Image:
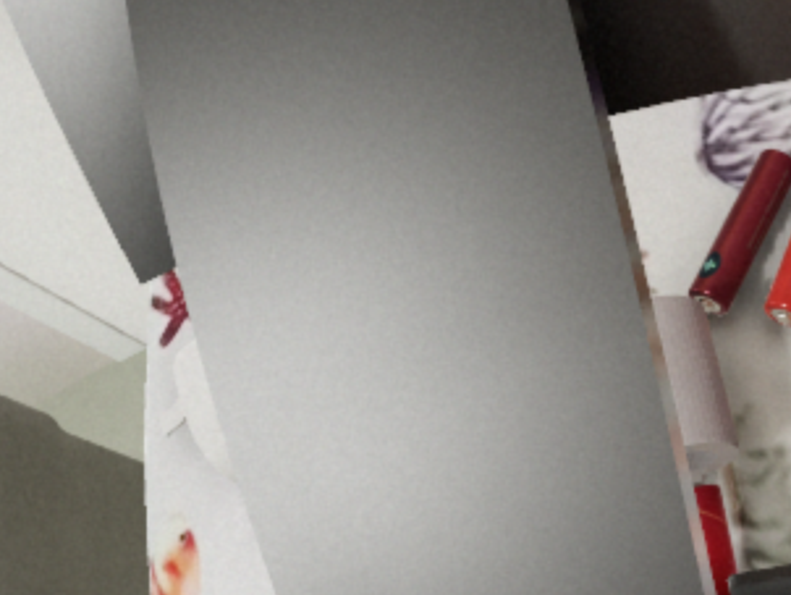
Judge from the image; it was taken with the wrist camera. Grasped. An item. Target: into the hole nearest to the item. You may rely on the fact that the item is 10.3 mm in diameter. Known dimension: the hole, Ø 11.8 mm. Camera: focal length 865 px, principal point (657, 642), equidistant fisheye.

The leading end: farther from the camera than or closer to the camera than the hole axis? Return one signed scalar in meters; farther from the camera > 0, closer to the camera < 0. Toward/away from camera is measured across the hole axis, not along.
-0.0004
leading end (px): (693, 483)
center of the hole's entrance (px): (688, 462)
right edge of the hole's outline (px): (718, 455)
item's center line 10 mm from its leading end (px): (703, 534)
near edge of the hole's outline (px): (686, 452)
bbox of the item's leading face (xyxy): [668, 477, 718, 489]
